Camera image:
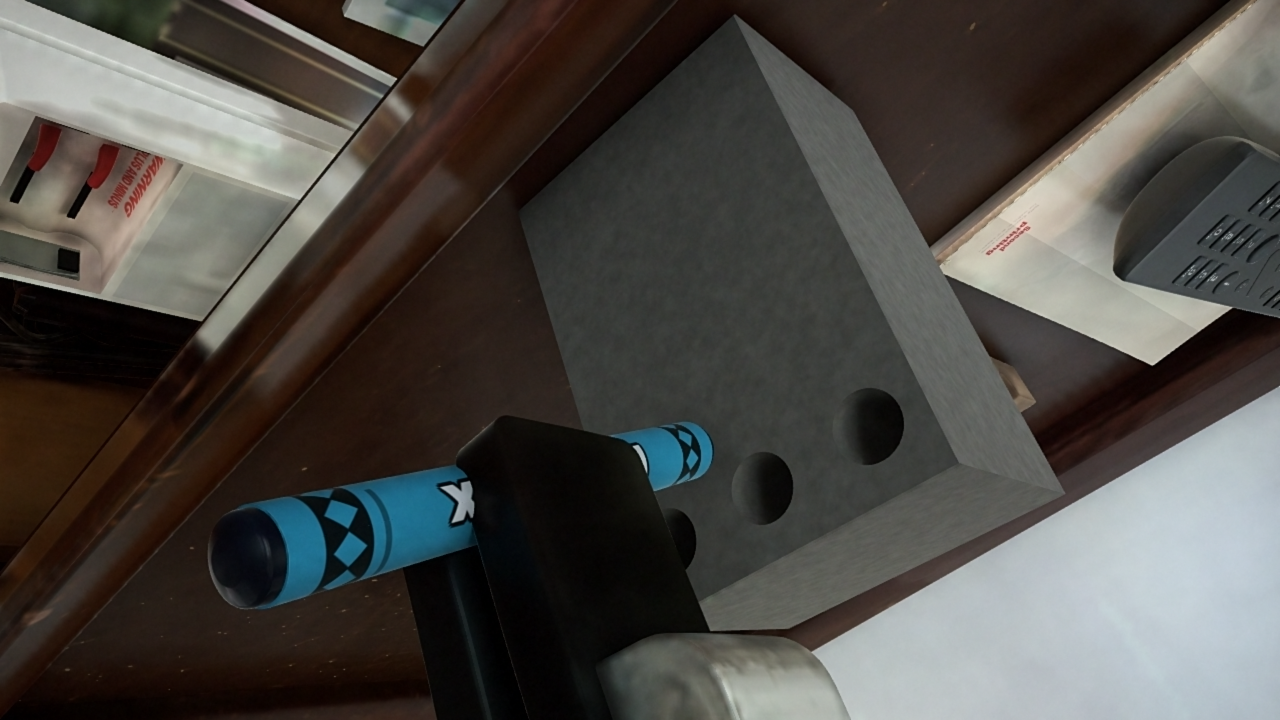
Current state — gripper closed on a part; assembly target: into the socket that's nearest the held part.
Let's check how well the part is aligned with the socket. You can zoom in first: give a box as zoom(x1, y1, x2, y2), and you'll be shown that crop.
zoom(600, 350, 840, 590)
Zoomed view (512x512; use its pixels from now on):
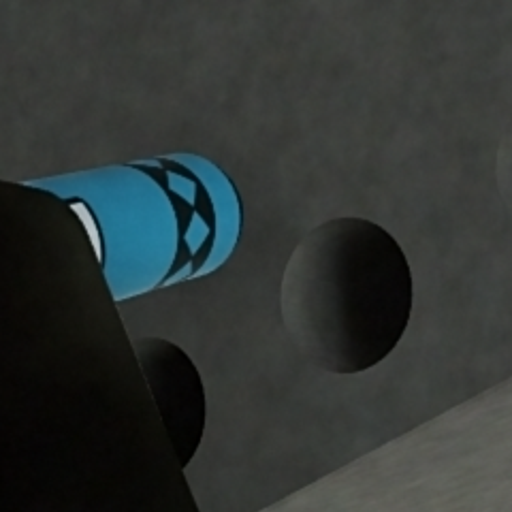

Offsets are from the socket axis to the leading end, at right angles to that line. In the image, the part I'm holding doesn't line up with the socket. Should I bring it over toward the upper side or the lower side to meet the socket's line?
lower

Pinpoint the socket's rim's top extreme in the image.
[358, 217]

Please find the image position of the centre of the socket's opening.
[345, 294]

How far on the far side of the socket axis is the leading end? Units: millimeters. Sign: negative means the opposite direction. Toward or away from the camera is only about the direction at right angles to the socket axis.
1

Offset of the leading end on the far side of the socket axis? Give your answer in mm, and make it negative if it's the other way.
1

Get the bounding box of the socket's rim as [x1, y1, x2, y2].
[280, 217, 412, 373]

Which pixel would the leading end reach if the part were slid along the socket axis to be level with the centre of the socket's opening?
[348, 239]

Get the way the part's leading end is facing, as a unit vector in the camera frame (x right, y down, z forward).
[0.52, -0.04, 0.86]

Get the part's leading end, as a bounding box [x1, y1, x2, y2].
[160, 157, 252, 261]

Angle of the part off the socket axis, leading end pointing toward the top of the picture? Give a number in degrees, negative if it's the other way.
12

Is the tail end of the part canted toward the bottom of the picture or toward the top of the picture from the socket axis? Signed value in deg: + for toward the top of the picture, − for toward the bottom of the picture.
-12

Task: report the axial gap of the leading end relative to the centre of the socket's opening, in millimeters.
18

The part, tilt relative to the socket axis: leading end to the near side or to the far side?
Far side

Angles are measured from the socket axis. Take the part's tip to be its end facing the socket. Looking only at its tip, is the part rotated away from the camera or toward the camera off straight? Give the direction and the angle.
Away from the camera, 11°

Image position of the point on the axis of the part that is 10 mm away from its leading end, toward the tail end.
[133, 227]

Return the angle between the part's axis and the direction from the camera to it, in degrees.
29

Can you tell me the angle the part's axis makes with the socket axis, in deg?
16
